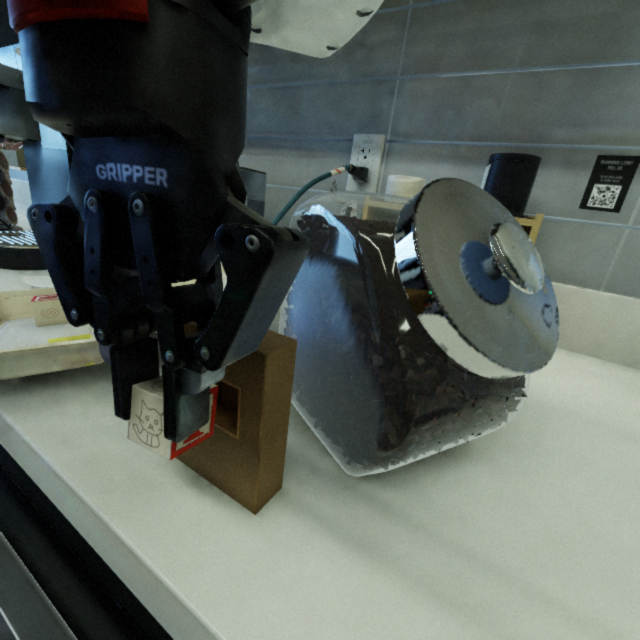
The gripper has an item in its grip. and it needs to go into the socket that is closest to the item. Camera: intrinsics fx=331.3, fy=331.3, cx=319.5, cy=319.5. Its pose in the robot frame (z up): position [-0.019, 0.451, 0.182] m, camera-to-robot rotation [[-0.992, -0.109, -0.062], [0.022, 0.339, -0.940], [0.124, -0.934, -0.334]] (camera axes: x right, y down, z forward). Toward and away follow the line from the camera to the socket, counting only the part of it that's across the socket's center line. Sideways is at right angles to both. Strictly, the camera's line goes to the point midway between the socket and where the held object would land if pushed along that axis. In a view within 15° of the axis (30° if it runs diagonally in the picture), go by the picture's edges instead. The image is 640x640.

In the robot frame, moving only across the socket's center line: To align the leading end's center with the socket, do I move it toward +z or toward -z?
-z
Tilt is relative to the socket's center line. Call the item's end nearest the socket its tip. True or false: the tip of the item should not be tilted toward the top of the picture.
False
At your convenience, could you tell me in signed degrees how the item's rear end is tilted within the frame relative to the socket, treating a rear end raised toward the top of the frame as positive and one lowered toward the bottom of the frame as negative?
+3°
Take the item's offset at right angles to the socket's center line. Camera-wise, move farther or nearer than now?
Nearer
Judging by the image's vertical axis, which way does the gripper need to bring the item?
Down
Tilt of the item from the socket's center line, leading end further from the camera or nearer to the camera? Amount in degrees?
11° further
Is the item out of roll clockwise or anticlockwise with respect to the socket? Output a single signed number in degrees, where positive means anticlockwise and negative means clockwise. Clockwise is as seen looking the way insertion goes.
2
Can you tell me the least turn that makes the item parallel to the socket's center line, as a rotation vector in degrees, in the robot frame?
[-8, 5, -6]
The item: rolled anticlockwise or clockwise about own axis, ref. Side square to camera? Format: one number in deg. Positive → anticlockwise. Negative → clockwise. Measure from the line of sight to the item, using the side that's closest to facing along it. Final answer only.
-36
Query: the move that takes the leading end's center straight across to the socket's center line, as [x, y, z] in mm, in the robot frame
[-5.7, 3.7, -2.5]
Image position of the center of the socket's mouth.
(218, 402)
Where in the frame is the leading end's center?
(195, 402)
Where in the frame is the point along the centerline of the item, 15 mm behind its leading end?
(174, 411)
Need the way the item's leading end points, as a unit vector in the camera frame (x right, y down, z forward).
[0.40, -0.10, 0.91]
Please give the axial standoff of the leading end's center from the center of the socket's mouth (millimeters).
10.4
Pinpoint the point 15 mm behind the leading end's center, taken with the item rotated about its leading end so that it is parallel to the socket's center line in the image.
(171, 414)
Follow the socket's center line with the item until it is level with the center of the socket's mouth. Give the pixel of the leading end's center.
(210, 394)
